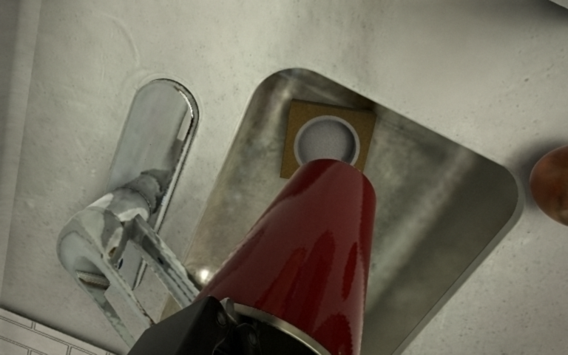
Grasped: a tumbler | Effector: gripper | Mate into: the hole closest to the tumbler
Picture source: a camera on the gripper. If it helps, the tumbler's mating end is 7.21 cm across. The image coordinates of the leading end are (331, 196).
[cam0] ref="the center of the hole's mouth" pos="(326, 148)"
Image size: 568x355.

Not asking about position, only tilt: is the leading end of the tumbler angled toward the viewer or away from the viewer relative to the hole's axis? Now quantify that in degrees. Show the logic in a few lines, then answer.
Leading end at (331, 196)
50 mm back along its center line: (313, 238)
If it were straight, that would be at (333, 227)
The difference has a component of 12.0 px away from the viewer
At about 1.32 px/mm, that's 12.0 / 1.32 = 9.1 mm
Its rear end leans asin(9.1 / 50) = 10° that way, so its leading end points toward the viewer
Answer: toward, 10°
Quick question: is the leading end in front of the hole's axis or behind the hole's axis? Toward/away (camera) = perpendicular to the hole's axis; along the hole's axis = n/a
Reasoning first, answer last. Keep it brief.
Leading end at (331, 196), hole at (326, 148)
Gap along the axis ≈ 170.1 mm
Pushed straight in, it lands at (328, 140)
Its miss has a component of 7.3 px toward the viewer
Scale that way ≈ 0.76 px/mm
Offset = 7.3 / 0.76 = 9.6 mm
Answer: in front
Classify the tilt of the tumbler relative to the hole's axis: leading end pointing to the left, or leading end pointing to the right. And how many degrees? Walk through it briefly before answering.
Leading end at (331, 196)
50 mm back along its center line: (313, 238)
If it were straight, that would be at (333, 227)
The difference has a component of 20.1 px to the left
At about 1.52 px/mm, that's 20.1 / 1.52 = 13.2 mm
Its rear end leans asin(13.2 / 50) = 15° that way, so its leading end points to the right
Answer: right, 15°
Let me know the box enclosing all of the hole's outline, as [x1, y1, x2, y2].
[297, 119, 356, 175]
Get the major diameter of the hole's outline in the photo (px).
59 px
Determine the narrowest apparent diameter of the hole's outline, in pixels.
56 px
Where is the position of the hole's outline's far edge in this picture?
(327, 175)
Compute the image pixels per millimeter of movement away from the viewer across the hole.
0.7
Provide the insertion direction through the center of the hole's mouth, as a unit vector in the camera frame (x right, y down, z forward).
[0.11, -0.36, 0.93]
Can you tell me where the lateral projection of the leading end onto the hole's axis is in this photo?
(328, 207)
